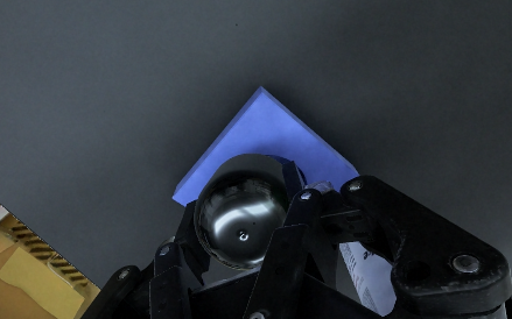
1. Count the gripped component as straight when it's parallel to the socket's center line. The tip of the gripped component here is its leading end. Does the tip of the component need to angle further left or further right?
Further left
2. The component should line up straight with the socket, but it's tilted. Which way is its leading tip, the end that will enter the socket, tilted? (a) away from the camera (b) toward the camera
a
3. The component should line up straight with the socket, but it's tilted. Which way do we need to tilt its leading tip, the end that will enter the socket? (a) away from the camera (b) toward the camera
b
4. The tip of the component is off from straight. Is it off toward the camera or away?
away
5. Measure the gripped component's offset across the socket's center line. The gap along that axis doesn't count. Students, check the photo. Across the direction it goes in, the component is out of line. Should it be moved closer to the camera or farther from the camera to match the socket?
Farther
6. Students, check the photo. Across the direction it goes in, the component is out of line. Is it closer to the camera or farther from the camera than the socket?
Closer
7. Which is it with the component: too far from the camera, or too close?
Too close to the camera, 5.8 mm.
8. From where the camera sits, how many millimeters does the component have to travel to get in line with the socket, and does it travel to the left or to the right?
8.5 mm, to the right
